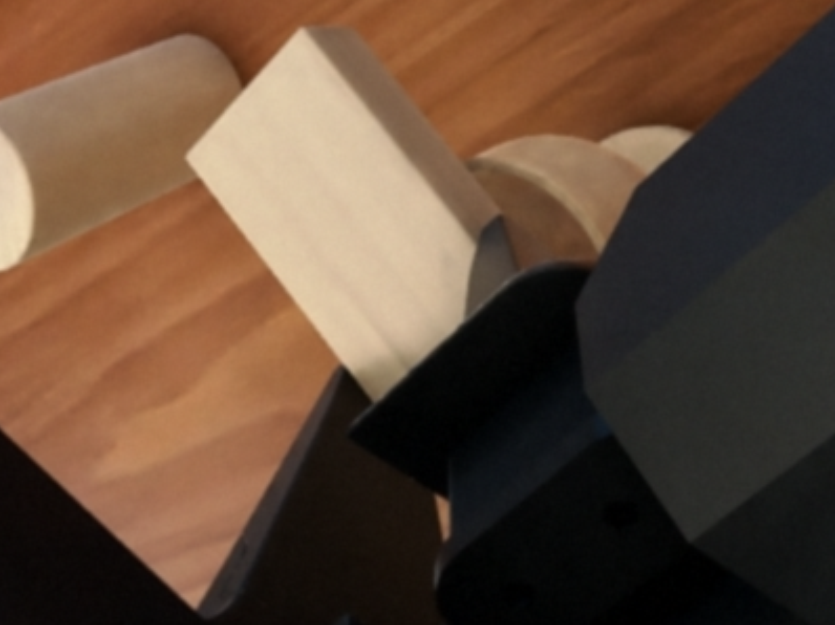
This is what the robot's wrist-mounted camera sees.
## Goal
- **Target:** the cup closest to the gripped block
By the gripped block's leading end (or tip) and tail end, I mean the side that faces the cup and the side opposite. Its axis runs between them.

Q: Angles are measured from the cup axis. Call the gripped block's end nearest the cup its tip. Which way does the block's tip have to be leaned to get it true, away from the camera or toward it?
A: Toward
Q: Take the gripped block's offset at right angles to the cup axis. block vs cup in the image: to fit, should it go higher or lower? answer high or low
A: low
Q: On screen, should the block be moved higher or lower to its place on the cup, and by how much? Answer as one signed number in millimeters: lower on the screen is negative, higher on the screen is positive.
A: -0.6 mm
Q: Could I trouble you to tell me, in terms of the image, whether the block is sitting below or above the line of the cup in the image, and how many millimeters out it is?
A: Above, 0.6 mm
